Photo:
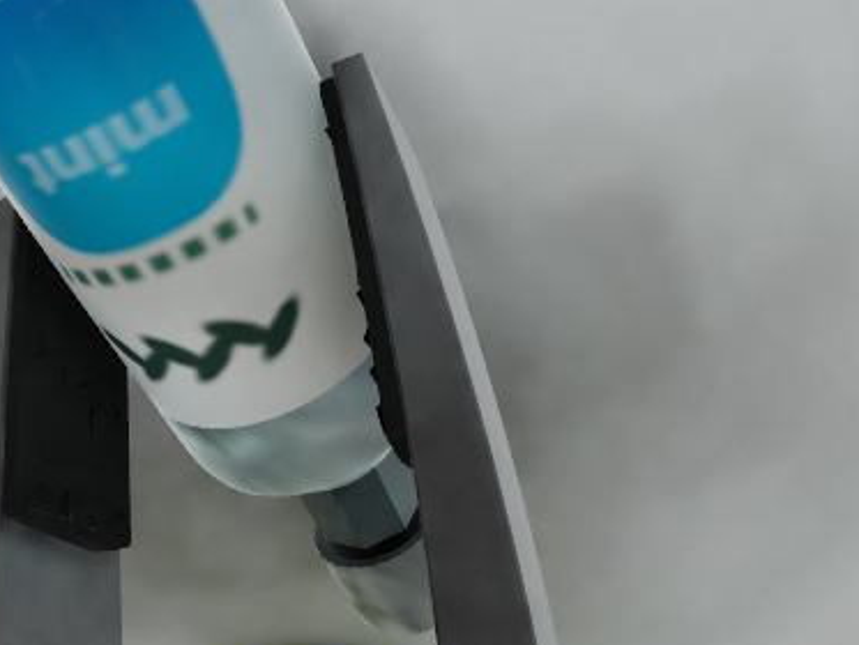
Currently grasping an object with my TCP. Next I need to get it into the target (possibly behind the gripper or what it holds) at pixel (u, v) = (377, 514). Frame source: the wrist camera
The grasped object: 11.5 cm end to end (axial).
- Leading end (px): (369, 502)
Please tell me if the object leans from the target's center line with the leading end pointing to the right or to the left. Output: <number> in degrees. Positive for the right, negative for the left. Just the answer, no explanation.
0
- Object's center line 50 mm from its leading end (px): (250, 290)
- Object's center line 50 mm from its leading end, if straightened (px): (236, 271)
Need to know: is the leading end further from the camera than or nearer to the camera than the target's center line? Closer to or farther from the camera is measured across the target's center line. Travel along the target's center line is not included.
Nearer
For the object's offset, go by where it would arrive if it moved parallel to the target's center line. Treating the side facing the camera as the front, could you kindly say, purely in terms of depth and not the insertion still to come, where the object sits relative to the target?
In front of it
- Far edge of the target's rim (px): (359, 483)
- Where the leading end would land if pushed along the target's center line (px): (378, 519)
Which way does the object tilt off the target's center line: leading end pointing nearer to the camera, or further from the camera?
Further
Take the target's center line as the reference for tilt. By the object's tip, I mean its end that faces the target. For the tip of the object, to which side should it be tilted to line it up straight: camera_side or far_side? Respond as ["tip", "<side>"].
["tip", "camera_side"]
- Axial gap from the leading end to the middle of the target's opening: 5 mm
